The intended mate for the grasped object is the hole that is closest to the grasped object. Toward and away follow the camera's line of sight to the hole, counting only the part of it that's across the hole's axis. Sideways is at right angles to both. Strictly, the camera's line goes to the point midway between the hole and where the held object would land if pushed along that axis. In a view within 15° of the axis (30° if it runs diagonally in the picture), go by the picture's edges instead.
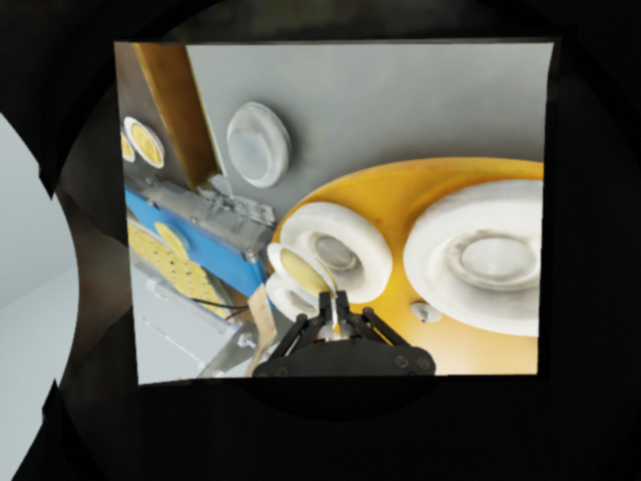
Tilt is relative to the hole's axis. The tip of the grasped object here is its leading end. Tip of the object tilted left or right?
Right

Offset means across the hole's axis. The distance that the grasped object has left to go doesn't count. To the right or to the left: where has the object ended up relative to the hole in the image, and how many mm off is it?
To the left, 9.5 mm

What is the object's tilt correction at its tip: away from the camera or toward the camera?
The tip needs 9° away from the camera.

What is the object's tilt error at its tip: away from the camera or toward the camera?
The tip is off by 9° toward the camera.
